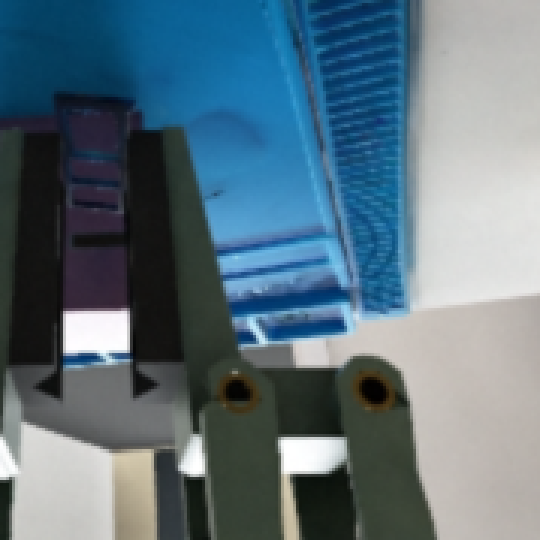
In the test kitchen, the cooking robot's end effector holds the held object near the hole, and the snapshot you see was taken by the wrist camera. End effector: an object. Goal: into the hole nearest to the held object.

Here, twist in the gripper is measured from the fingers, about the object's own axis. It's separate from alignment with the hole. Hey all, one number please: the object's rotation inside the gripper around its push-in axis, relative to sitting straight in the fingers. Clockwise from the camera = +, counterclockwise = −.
10°
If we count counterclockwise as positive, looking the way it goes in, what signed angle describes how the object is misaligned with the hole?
-9°
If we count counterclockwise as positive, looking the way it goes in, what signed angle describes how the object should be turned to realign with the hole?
9°
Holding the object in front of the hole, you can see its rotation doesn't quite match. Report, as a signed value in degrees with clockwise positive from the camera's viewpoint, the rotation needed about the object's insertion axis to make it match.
-9 degrees
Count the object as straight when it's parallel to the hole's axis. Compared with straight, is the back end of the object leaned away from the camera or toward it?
Away from the camera
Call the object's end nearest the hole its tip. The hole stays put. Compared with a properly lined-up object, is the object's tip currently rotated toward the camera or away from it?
The tip is rotated 4° toward the camera.
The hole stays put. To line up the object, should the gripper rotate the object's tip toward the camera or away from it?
Rotate the tip 4° away from the camera.
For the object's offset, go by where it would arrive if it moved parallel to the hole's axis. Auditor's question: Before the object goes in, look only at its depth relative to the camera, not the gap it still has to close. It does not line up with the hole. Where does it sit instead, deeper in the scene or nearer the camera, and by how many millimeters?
Nearer the camera, 6.9 mm
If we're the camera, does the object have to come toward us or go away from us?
away from us
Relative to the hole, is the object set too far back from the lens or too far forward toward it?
Too far forward toward the lens, 6.9 mm.
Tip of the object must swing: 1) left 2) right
2
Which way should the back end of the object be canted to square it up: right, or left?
It should be canted left.
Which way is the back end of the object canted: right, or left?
It's canted right.
